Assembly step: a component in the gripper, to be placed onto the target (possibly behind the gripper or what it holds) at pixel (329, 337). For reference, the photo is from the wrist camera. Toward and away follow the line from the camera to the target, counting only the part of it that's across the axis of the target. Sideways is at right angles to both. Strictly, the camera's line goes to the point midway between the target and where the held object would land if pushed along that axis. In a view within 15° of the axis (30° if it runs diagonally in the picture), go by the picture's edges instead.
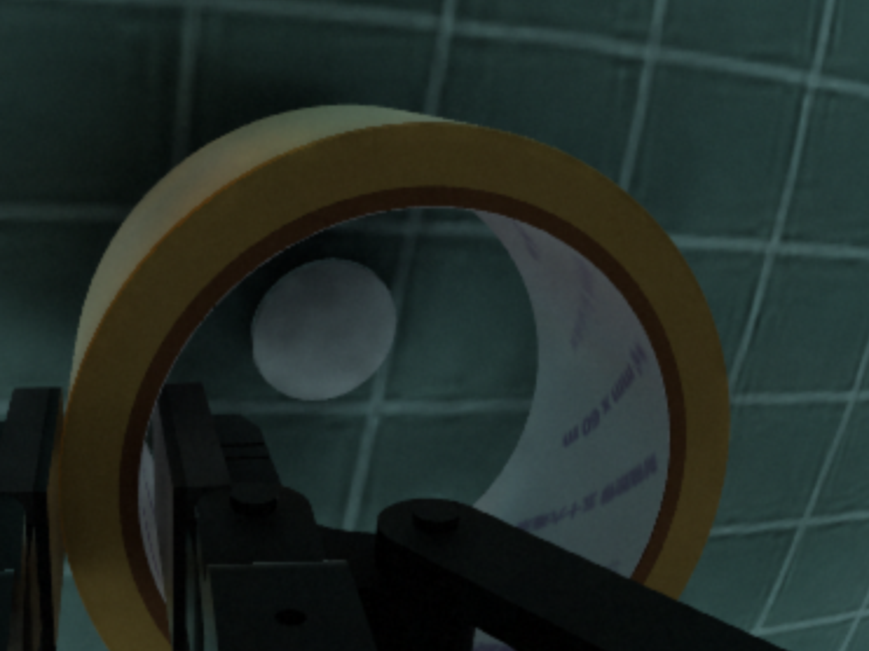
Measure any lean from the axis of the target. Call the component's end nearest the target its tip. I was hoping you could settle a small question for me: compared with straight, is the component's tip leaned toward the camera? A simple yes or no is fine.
No

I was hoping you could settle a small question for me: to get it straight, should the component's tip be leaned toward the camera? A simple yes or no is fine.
Yes

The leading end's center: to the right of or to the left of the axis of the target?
left

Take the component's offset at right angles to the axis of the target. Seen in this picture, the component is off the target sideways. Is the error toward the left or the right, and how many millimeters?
Toward the left, 2.2 mm

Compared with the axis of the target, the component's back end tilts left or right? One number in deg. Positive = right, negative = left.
0
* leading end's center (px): (342, 375)
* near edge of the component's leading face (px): (181, 161)
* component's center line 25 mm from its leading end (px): (372, 419)
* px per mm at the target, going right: 5.4
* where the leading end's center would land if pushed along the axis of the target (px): (319, 343)
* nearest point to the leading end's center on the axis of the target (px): (353, 368)
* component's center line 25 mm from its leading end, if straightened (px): (394, 448)
